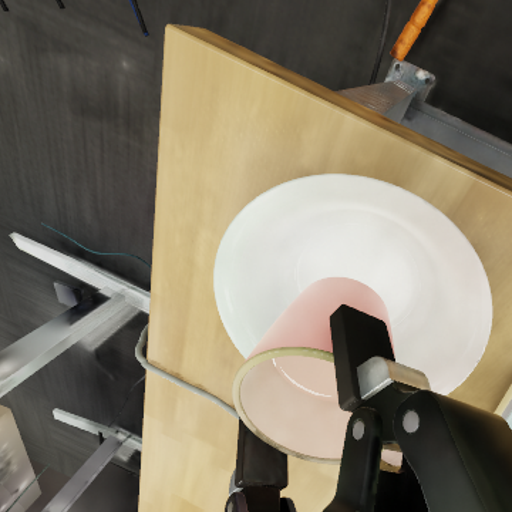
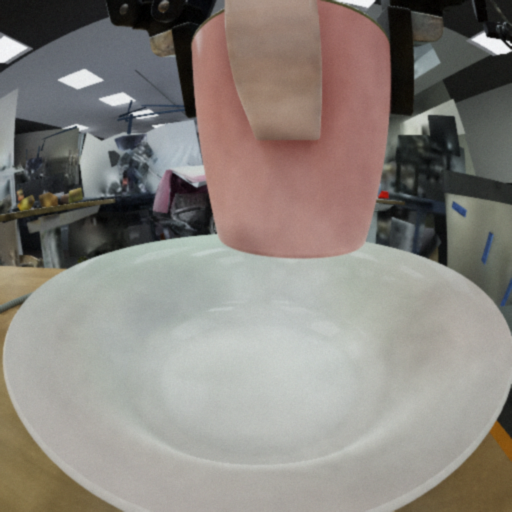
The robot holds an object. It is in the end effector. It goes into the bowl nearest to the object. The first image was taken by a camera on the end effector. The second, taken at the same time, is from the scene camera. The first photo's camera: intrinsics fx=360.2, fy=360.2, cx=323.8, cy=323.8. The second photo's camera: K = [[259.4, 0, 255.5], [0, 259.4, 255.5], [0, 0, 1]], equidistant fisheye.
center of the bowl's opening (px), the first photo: [340, 320]
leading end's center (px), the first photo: [341, 316]
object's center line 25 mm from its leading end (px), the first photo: [332, 346]
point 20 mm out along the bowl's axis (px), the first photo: [331, 342]
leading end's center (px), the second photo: [291, 238]
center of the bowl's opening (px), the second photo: [258, 269]
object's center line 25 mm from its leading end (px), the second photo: [293, 163]
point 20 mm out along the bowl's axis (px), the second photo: [258, 211]
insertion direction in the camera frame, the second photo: [0.00, 0.97, 0.25]
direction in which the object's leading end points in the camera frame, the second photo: [0.01, 0.95, 0.30]
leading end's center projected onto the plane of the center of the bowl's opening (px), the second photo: [290, 268]
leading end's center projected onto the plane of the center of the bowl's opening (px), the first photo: [346, 305]
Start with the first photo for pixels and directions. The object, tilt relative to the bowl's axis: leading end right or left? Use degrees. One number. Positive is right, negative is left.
-3
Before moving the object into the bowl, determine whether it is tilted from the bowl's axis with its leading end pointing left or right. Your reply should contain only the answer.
left
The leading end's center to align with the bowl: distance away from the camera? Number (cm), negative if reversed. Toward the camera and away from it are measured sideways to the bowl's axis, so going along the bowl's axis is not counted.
1.13
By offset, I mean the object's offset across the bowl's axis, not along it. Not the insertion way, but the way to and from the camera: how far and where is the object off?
11.3 mm too close to the camera
